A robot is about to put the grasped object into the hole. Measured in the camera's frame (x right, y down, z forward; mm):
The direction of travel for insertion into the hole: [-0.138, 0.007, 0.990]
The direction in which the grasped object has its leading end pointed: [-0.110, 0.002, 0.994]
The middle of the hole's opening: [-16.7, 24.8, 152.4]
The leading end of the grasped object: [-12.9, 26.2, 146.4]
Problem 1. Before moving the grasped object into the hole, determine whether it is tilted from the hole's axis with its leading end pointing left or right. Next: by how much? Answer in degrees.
2° right
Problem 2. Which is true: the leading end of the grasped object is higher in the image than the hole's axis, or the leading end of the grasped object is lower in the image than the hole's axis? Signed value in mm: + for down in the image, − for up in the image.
1
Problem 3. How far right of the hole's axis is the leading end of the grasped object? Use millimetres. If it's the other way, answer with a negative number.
3
